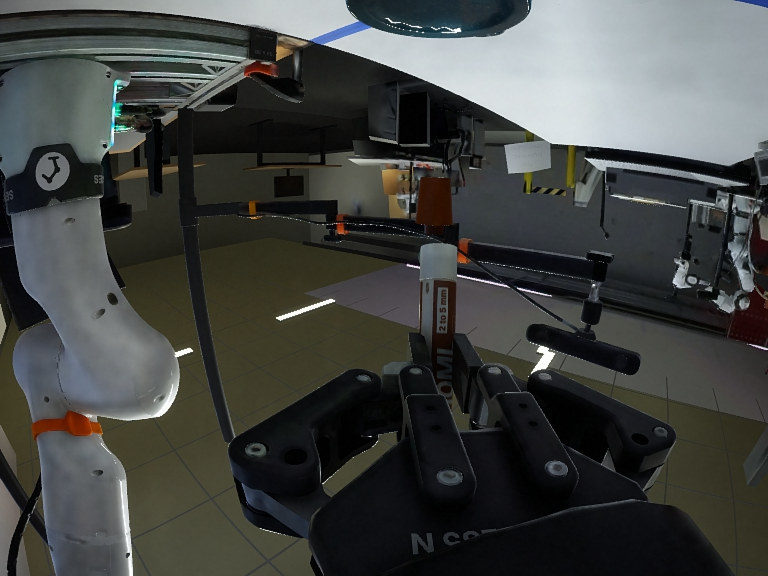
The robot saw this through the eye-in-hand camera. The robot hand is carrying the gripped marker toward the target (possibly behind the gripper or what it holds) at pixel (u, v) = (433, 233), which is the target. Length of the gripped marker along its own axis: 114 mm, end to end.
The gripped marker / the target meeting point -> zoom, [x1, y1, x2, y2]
[380, 200, 480, 300]
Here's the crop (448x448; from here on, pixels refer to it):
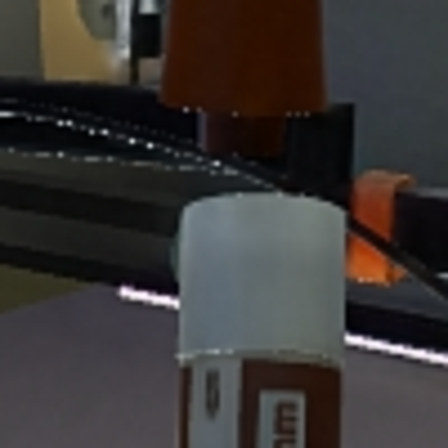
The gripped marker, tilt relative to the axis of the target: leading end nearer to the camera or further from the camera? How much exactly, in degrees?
25 degrees further
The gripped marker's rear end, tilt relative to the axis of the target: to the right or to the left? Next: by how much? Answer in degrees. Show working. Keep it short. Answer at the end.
Leading end at [263, 212]
20 mm back along its center line: [260, 396]
If it were straight, that would be at [256, 389]
The difference has a component of 4.3 px to the right
At about 9.15 px/mm, that's 4.3 / 9.15 = 0.5 mm
Its rear end leans asin(0.5 / 20) = 1° that way, so its leading end points to the left
=> 1 degree right
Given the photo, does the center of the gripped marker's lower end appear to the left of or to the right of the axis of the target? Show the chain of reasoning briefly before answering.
Leading end at [263, 212], target at [241, 150]
Gap along the axis ≈ 5.9 mm
Pushed straight on, it lands at [265, 159]
Its miss has a component of 24.2 px to the right
Scale that way ≈ 9.12 px/mm
Offset = 24.2 / 9.12 = 2.7 mm
=> Right
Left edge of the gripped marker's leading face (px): [181, 211]
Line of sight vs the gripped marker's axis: 76 degrees
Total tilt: 25 degrees
